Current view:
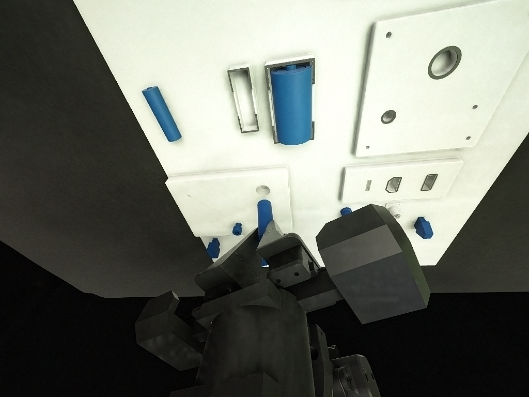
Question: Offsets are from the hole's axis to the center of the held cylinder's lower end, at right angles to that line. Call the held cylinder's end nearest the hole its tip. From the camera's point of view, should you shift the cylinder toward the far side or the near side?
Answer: The near side

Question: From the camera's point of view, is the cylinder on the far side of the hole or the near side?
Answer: The far side

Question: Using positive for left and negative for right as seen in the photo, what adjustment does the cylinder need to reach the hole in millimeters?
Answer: +3.6 mm

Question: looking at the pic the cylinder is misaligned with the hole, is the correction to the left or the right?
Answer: to the left

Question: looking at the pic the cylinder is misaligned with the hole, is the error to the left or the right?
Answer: to the right

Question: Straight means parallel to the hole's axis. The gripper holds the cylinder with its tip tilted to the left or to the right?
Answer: The tip is tilted to the left.
